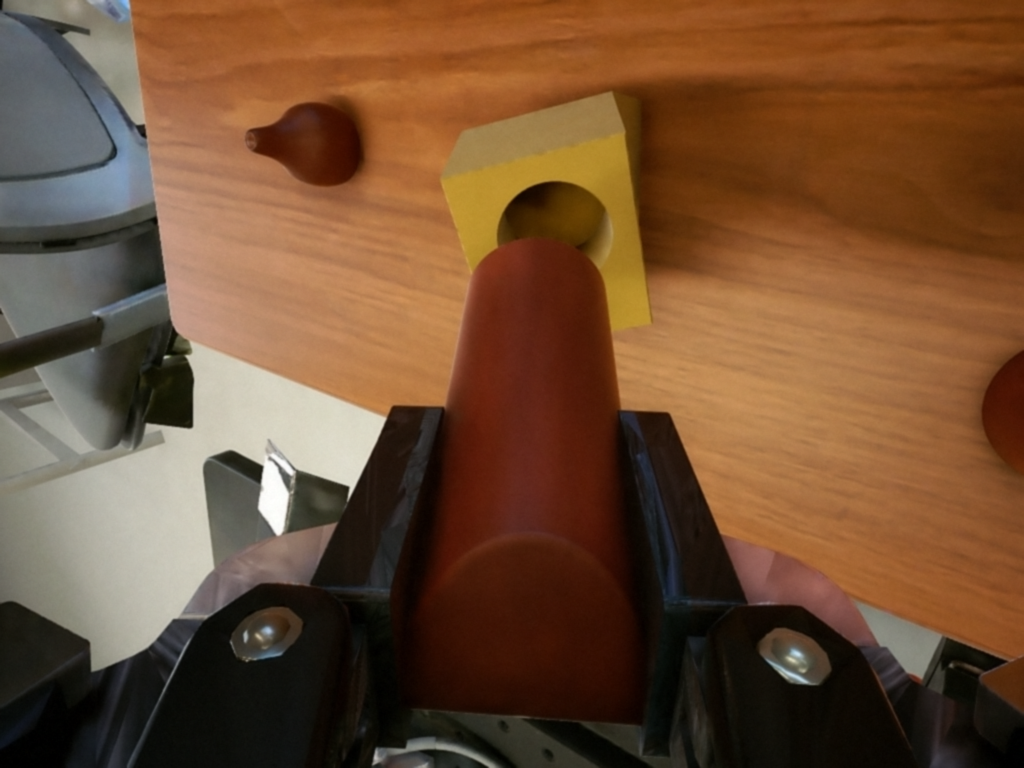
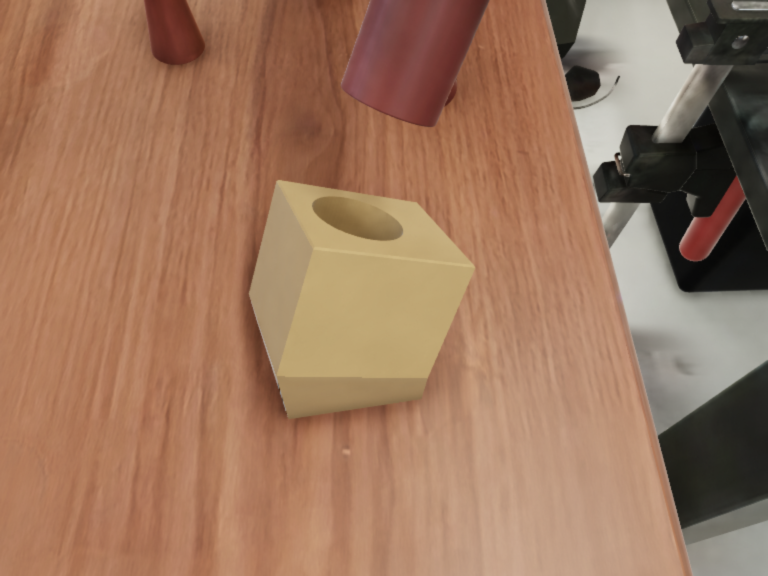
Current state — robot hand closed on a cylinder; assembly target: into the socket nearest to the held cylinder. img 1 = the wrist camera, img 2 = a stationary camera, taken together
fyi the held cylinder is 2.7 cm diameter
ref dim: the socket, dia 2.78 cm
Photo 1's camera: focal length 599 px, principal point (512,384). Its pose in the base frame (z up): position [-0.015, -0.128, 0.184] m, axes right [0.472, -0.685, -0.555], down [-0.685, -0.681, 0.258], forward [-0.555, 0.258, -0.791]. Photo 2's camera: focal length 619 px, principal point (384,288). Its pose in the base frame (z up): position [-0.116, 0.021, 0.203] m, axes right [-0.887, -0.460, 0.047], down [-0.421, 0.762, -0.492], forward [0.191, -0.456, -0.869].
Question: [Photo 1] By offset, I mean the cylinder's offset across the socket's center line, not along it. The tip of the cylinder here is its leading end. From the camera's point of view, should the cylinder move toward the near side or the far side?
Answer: Toward the far side.
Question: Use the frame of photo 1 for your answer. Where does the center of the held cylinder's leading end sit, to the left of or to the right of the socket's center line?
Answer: Left
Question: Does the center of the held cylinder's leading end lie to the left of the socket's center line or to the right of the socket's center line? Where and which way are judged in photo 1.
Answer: Left
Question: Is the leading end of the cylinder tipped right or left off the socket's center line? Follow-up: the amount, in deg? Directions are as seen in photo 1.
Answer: 1 degree left
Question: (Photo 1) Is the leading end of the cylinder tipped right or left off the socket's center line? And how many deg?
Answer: 1 degree left
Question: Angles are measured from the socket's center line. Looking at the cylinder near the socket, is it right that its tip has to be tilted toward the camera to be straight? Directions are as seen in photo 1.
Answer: No
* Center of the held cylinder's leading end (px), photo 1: (536,300)
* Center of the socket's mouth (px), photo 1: (554,238)
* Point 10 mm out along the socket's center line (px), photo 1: (554,256)
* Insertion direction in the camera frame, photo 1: [0.06, -0.60, 0.80]
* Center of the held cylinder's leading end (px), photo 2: (388,105)
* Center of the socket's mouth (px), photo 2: (358,217)
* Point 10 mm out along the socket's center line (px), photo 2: (368,186)
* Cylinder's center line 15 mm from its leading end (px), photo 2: (410,48)
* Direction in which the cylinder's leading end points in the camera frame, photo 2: [-0.37, 0.83, 0.42]
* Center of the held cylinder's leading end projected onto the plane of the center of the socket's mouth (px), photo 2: (352,220)
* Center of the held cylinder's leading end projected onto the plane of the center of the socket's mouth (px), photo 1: (539,230)
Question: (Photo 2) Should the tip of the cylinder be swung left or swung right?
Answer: It should be swung right.
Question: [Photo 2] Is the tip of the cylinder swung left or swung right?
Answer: It's swung left.
